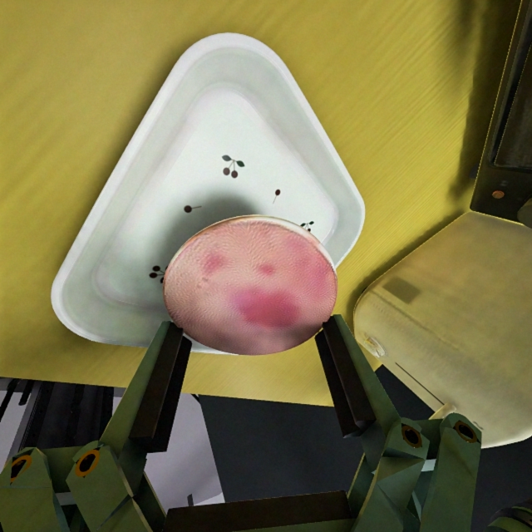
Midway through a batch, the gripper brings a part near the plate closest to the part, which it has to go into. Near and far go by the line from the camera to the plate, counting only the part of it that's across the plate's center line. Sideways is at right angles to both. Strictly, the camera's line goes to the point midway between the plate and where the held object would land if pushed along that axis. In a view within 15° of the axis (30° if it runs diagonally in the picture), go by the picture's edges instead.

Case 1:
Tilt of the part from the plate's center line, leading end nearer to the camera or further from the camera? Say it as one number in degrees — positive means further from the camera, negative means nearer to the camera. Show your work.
Leading end at (254, 298)
10 mm back along its center line: (255, 312)
If it were straight, that would be at (263, 311)
The difference has a component of 3.1 px nearer to the camera
At about 1.31 px/mm, that's 3.1 / 1.31 = 2.4 mm
Its tail end leans asin(2.4 / 10) = 14° that way, so its leading end points further from the camera
So: +14
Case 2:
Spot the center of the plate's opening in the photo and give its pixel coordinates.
(254, 260)
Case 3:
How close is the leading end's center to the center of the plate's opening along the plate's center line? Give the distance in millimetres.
24.6 mm
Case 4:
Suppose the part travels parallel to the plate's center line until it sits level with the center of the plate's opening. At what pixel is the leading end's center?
(236, 272)
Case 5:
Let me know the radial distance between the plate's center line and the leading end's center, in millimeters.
12.8 mm
